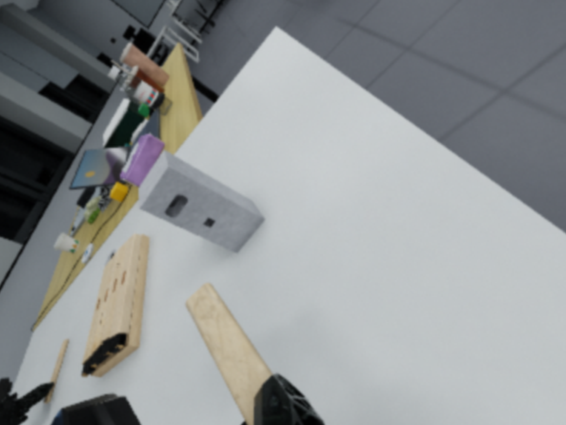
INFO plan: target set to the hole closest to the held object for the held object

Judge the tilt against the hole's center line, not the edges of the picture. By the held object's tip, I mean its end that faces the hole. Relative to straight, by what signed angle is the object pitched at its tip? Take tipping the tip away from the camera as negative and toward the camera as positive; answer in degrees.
-2°
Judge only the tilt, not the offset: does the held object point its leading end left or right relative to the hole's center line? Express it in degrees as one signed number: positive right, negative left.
-12
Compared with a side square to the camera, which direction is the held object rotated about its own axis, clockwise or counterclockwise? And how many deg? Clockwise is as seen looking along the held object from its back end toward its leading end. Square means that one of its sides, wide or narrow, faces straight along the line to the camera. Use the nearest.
counterclockwise, 14°
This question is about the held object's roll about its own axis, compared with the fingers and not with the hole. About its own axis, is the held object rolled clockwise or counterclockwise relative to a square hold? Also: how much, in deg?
clockwise, 20°
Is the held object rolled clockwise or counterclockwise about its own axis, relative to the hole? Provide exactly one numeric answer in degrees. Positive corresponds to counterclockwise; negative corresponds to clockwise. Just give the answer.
-20
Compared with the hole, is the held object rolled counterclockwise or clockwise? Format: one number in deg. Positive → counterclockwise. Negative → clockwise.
-20
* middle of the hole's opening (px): (176, 206)
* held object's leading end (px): (198, 294)
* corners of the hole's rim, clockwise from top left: (177, 193), (189, 199), (175, 219), (163, 213)
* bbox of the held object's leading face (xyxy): [184, 281, 212, 307]
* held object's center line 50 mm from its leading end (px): (230, 347)
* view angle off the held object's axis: 47°
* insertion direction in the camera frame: [-0.22, -0.47, 0.85]
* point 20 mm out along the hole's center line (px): (178, 216)
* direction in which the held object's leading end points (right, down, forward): [-0.41, -0.38, 0.83]
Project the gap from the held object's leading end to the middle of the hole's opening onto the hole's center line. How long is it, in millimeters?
Hard to tell at this size: roughly 105 to 140 mm. A closer look would help.
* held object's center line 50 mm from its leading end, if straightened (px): (214, 356)
